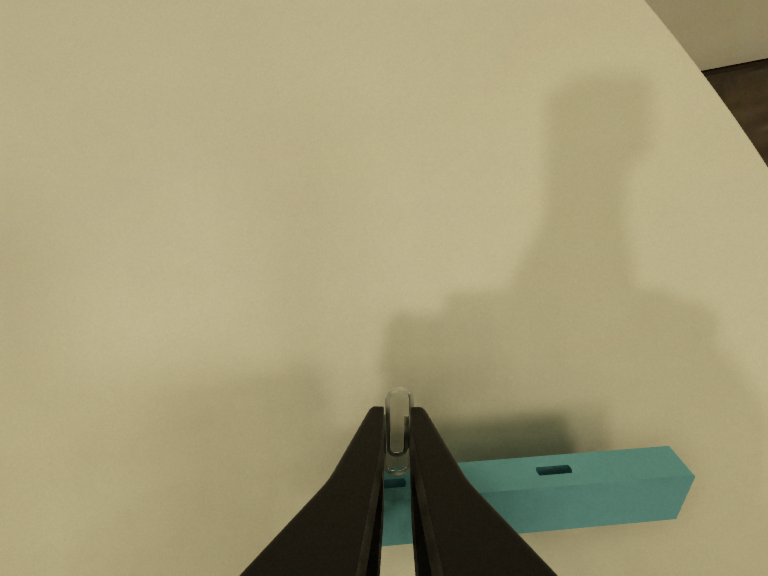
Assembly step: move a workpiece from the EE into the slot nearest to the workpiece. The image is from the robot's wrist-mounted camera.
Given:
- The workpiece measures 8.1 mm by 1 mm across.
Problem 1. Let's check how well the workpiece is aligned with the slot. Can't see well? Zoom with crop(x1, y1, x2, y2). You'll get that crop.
crop(330, 380, 480, 530)
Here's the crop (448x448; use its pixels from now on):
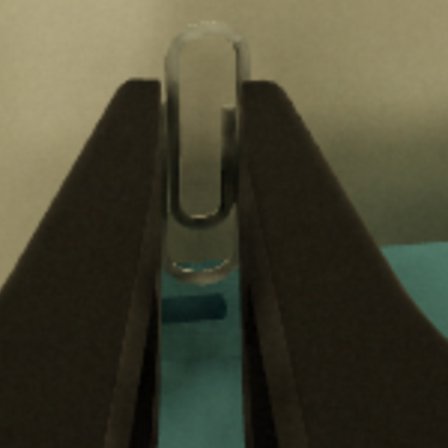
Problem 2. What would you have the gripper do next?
Shift the workpiece 0.26 cm to the left and 0.22 cm nearer to the camera. Then push it straight in.
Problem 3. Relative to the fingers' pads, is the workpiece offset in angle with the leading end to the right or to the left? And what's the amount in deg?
0°
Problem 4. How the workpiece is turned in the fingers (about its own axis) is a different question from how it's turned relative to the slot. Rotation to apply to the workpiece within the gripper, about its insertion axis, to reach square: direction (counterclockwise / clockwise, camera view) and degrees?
clockwise, 5°
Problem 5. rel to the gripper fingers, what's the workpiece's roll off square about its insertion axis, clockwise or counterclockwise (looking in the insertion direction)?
counterclockwise
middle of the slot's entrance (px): (172, 310)
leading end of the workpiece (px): (201, 283)
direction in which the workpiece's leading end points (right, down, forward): [0.01, 0.89, 0.45]
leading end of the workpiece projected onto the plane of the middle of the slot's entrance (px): (201, 289)
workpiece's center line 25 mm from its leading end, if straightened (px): (201, 66)
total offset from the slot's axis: 0.34 cm
